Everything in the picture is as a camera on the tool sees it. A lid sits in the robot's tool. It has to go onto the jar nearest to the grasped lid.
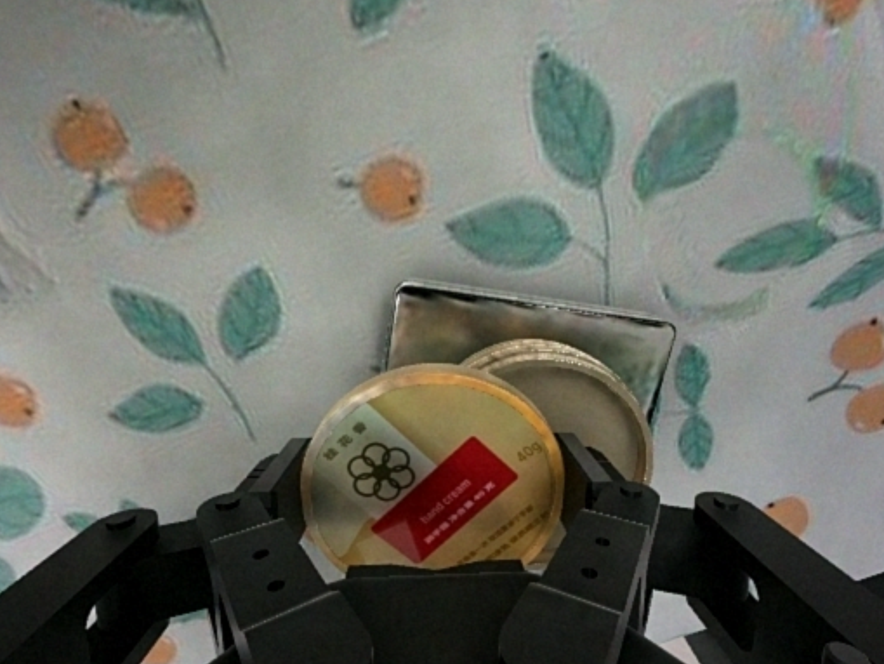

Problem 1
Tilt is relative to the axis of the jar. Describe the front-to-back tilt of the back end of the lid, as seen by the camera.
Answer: Leaning away from the camera
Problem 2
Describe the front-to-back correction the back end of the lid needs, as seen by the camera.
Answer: Leaning toward the camera
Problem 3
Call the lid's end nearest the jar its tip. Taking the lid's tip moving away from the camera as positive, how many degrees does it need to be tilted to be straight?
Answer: 3°
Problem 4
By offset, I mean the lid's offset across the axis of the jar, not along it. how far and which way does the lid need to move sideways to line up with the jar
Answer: 31.3 mm right
